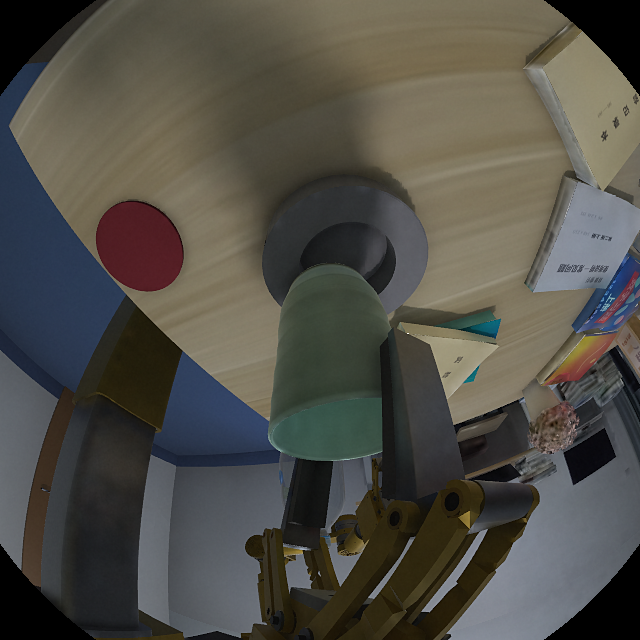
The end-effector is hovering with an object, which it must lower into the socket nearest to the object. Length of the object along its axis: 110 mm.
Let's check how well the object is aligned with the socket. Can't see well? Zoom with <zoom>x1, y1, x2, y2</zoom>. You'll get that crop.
<zoom>160, 140, 520, 500</zoom>
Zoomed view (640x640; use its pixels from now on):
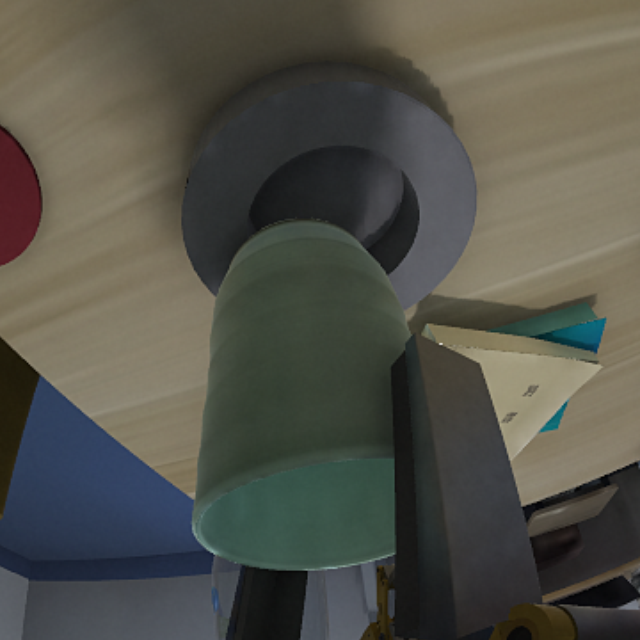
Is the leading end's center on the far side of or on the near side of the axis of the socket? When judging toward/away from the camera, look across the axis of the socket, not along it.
Far side
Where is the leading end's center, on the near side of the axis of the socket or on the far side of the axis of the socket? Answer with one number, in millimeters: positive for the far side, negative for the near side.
17.8
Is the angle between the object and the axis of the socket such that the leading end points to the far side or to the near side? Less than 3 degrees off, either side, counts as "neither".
neither
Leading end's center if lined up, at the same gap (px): (337, 236)
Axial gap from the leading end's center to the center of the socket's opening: 5.1 mm
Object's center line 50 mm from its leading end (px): (311, 367)
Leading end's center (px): (299, 278)
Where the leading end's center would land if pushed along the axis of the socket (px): (298, 271)
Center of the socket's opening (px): (335, 229)
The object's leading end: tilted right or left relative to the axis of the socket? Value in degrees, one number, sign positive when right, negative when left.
0
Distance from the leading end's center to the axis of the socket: 26.0 mm
